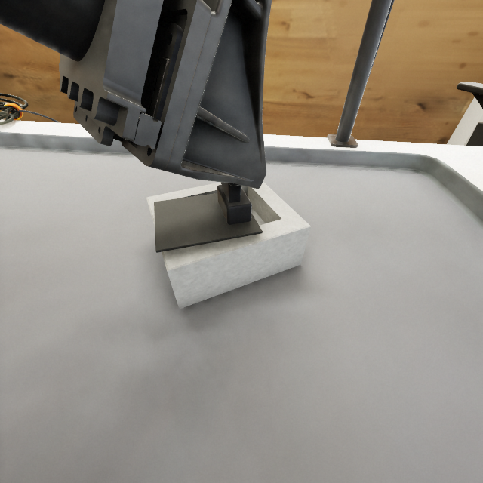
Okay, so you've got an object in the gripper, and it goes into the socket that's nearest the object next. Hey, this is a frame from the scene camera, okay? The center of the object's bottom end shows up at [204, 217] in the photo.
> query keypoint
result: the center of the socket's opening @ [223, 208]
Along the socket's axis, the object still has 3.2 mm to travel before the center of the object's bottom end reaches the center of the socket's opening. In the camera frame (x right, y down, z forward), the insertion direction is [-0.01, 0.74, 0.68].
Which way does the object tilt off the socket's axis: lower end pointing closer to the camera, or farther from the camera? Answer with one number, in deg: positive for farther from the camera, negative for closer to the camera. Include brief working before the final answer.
Lower end at [204, 217]
20 mm back along its center line: [201, 193]
If it were straight, that would be at [201, 194]
The difference has a component of 0.3 px farther from the camera
At about 0.75 px/mm, that's 0.3 / 0.75 = 0.4 mm
Its tail end leans asin(0.4 / 20) = 1° that way, so its lower end points closer to the camera
Answer: -1
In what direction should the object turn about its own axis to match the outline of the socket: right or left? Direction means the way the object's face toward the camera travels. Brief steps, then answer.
Across its lower end, its midline runs from [155, 225] to [249, 210]
Matched to the socket, that would run from [155, 228] to [246, 207]
So it's rolled about 8° left
Answer: Right
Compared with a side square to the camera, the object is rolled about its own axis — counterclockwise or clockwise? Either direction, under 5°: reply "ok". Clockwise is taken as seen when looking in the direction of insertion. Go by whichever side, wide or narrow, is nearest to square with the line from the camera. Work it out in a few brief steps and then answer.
Across its lower end, its midline runs from [155, 225] to [249, 210]
Square to the camera, that would run from [155, 221] to [250, 213]
So it's rolled about 7° counterclockwise
Answer: Counterclockwise
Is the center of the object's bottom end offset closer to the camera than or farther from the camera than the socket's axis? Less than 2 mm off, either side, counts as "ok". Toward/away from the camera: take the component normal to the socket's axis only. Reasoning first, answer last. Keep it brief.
Lower end at [204, 217], socket at [223, 208]
Gap along the axis ≈ 3.2 mm
Pushed straight in, it lands at [204, 220]
Its miss has a component of 10.4 px closer to the camera
Scale that way ≈ 0.75 px/mm
Offset = 10.4 / 0.75 = 13.9 mm
Answer: Closer
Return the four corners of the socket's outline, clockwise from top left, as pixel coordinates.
[171, 199], [247, 183], [282, 218], [190, 245]
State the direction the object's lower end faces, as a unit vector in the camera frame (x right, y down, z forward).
[-0.02, 0.75, 0.66]
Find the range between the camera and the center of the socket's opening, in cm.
19.0 cm
